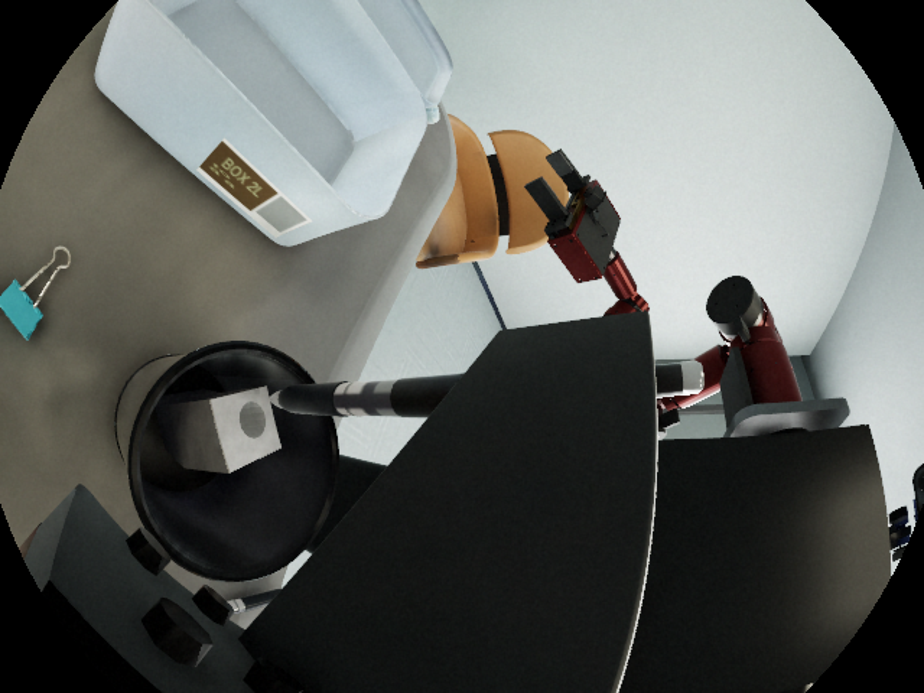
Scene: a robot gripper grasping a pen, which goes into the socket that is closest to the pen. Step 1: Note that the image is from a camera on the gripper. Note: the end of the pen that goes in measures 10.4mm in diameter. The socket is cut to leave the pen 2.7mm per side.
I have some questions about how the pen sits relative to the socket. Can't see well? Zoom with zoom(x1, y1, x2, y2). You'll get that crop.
zoom(220, 310, 380, 470)
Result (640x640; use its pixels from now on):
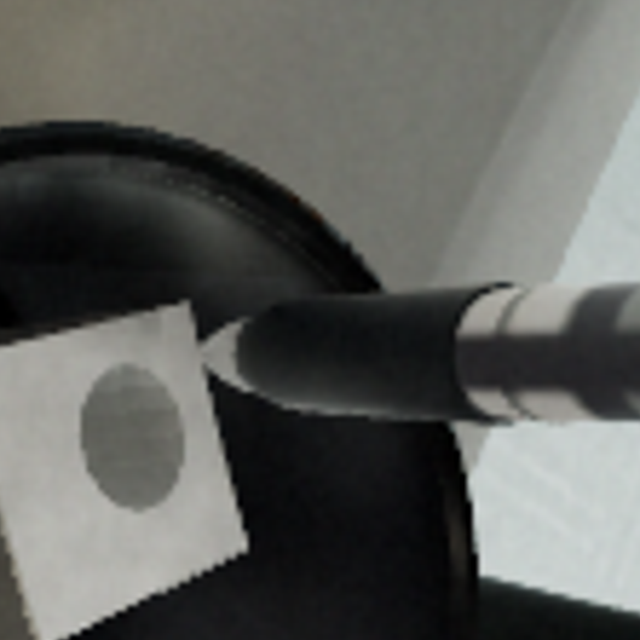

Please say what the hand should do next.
Swing the pen's rear end 4.0 deg toward the top of the picture and 19.6 deg to the far side, pivoting on its leading end. Shift the pen 8 mm toward the bottom of the picture and 4 mm to the near side. Then slide it straight in.

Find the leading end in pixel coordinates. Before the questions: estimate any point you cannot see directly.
(209, 354)

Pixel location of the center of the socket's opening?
(134, 437)

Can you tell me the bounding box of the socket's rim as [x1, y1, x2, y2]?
[80, 364, 184, 510]

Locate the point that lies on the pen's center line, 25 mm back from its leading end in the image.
(325, 354)

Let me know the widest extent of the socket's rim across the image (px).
147

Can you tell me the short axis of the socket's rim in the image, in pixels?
103

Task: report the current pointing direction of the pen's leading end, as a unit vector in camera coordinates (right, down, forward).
[-0.85, 0.12, 0.52]

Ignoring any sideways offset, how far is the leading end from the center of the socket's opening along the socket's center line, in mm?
10 mm

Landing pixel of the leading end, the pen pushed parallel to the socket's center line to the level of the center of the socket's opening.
(147, 361)

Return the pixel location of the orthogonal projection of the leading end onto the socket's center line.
(196, 432)
